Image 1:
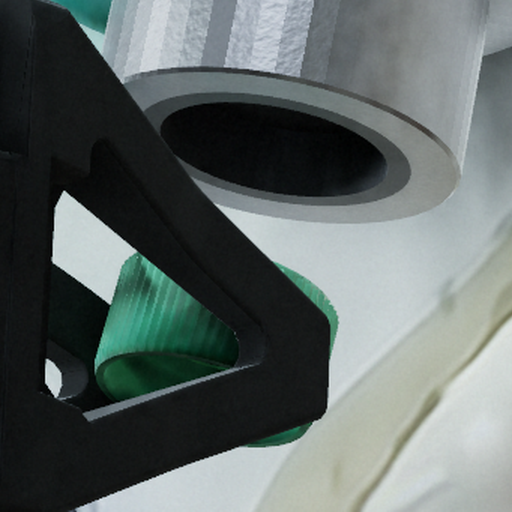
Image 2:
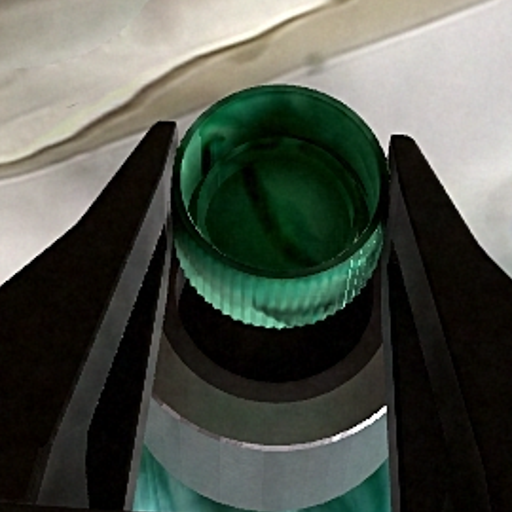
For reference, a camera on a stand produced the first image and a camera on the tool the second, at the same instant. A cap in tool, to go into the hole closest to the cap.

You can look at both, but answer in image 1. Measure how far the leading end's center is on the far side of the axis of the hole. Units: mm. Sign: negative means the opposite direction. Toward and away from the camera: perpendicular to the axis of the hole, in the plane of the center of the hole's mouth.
-2

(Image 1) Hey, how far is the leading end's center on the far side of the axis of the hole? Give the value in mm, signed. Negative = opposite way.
-2

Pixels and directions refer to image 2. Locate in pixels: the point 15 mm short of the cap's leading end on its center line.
(280, 182)

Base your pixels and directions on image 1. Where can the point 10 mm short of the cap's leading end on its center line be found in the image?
(214, 355)

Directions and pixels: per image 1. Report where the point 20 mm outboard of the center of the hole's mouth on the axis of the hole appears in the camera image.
(248, 280)

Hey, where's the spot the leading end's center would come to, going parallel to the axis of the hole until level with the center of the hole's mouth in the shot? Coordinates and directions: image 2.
(273, 302)

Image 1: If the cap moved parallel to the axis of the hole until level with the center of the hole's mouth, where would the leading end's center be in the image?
(260, 142)

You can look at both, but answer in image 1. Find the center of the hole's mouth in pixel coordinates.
(273, 150)

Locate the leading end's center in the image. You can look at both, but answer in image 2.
(277, 229)

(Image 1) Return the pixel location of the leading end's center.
(231, 291)

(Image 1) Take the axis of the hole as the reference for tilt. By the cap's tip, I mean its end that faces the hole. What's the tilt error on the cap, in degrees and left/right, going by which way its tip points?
4° right

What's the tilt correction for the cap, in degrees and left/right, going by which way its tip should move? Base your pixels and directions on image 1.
4° left

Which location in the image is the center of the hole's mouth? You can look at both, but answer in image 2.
(274, 286)

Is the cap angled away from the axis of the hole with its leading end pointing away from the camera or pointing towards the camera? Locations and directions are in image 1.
Away

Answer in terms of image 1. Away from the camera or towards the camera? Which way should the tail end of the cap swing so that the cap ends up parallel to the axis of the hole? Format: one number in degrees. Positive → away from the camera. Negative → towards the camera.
3

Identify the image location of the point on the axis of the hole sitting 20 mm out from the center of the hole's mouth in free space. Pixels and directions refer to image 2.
(279, 223)

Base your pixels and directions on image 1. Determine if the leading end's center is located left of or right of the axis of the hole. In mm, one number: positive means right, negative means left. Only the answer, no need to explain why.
-2

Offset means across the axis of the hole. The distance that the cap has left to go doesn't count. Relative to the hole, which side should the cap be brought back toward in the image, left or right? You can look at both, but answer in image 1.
Right

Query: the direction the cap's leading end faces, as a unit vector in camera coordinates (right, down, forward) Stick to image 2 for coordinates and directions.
[-0.02, 0.62, 0.78]
